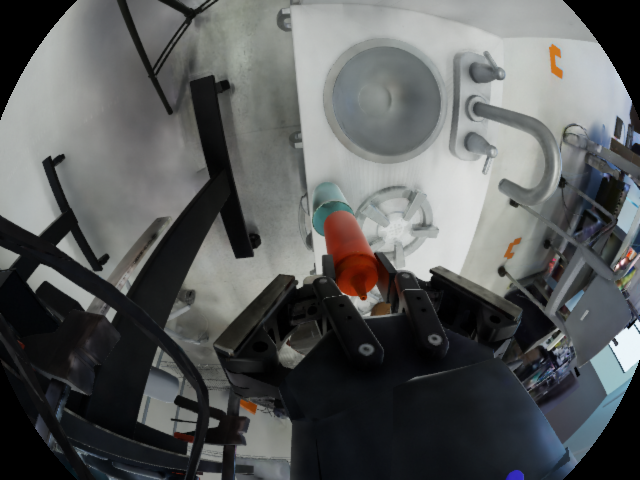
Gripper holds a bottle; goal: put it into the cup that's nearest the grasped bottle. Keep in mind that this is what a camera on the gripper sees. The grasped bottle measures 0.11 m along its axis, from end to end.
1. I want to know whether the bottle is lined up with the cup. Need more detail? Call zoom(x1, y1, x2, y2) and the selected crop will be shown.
zoom(240, 170, 430, 360)
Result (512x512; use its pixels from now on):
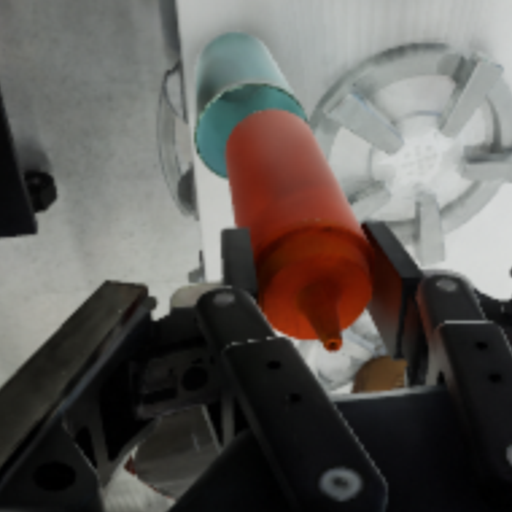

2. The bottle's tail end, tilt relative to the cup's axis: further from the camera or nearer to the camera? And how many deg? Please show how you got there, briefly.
If it were straight, the bottle would be seen about 34° from end-on
It's seen about 25° from end-on
Its tail end leans 34 - 25 = 9° nearer to the camera, so its leading end points further from the camera
Final answer: 9 degrees nearer

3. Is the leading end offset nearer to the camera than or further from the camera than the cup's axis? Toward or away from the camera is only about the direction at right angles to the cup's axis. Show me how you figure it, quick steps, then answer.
Leading end at (270, 151), cup at (252, 135)
Gap along the axis ≈ 23.9 mm
Pushed straight in, it lands at (261, 119)
Its miss has a component of 12.8 px nearer to the camera
Scale that way ≈ 2.11 px/mm
Offset = 12.8 / 2.11 = 6.1 mm
Final answer: nearer

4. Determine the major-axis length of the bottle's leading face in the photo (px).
92

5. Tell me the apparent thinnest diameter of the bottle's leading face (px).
83

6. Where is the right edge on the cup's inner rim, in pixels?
(305, 121)

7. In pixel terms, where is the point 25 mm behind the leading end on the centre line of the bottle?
(280, 181)

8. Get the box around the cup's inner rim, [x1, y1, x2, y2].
[196, 86, 306, 180]

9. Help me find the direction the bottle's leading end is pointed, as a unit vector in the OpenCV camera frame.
[-0.05, -0.45, 0.89]

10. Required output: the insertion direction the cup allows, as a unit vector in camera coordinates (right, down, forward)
[-0.09, -0.58, 0.81]

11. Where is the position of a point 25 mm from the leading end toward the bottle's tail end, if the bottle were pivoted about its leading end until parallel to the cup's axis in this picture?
(282, 190)

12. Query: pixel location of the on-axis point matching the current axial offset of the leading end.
(260, 168)
